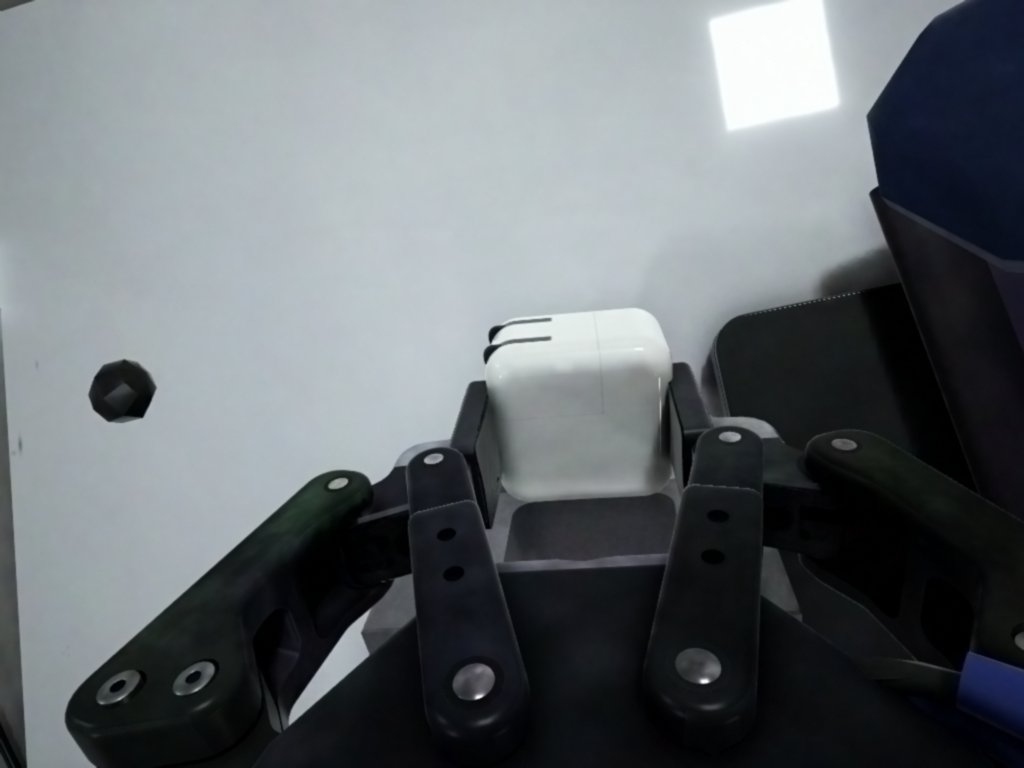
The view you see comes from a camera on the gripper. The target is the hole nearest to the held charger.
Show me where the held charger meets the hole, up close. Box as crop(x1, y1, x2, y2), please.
crop(370, 310, 770, 710)
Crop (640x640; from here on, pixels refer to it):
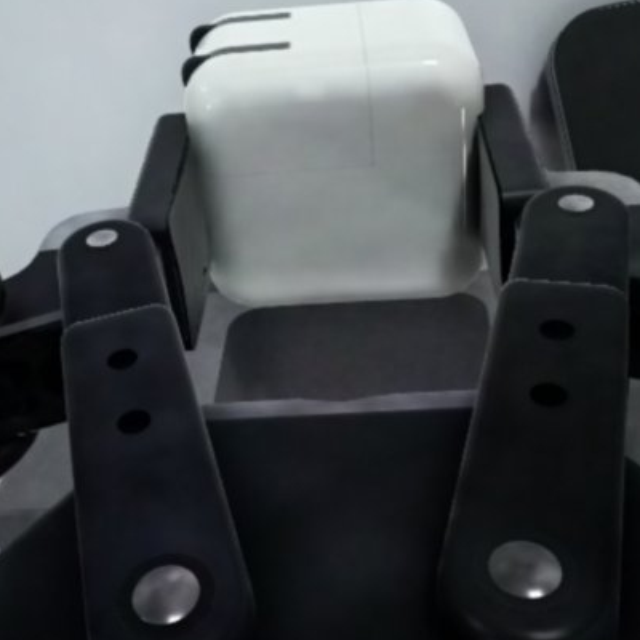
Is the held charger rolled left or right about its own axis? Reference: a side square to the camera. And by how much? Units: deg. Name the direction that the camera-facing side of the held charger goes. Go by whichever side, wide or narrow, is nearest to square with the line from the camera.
0°
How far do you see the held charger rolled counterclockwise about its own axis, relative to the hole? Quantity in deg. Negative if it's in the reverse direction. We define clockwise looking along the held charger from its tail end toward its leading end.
+3
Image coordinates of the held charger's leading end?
(344, 264)
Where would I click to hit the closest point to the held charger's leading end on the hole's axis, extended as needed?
(343, 296)
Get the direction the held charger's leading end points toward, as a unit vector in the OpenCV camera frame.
[0.12, 0.89, 0.45]
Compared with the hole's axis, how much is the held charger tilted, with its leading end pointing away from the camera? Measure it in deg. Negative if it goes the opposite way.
+1
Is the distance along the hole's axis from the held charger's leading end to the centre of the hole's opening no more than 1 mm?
No
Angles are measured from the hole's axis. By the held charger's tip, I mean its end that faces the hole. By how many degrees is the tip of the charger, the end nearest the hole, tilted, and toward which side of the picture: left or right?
4° to the left
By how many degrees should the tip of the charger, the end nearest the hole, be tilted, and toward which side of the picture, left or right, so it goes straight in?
4° to the right
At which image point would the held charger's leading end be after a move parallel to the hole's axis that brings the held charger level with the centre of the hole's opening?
(354, 320)
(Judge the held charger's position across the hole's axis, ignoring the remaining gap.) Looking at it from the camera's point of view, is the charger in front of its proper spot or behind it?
behind
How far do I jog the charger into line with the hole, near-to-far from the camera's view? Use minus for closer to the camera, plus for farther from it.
-9.1 mm
